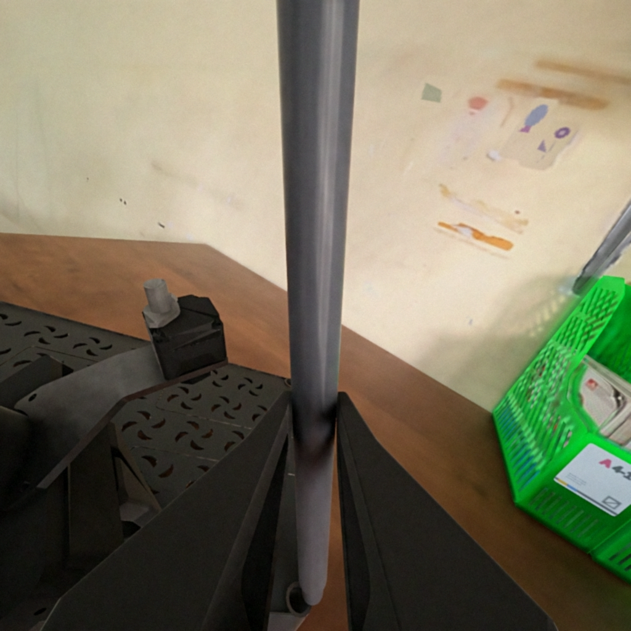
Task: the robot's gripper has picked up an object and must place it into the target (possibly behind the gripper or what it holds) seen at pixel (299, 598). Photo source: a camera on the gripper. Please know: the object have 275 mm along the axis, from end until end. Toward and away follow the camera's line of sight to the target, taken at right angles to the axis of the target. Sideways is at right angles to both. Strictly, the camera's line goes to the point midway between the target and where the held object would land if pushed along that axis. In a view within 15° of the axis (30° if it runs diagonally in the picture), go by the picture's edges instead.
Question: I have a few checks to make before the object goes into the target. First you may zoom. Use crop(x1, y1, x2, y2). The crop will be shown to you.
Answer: crop(280, 520, 390, 630)
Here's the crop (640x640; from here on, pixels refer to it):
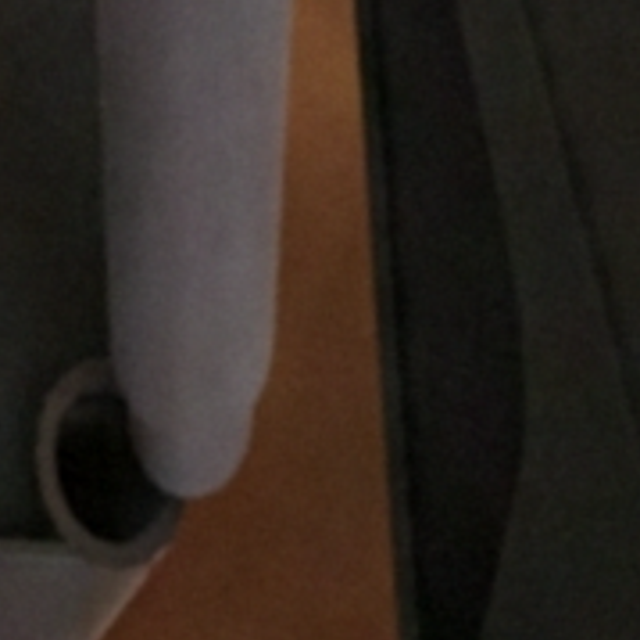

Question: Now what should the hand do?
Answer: Swing the object's tail end 13° right and 18° away from the camera, pivoting on its leading end. Shift the object 3.4 mm left and 5.9 mm towards the camera. Then guide it straight in.
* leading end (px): (190, 415)
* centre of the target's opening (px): (113, 458)
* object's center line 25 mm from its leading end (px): (191, 299)
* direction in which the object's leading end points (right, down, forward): [-0.01, 0.89, 0.47]
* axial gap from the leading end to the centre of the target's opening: 5.3 mm
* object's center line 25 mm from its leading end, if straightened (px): (286, 282)
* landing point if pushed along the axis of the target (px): (171, 441)
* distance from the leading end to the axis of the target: 6.8 mm
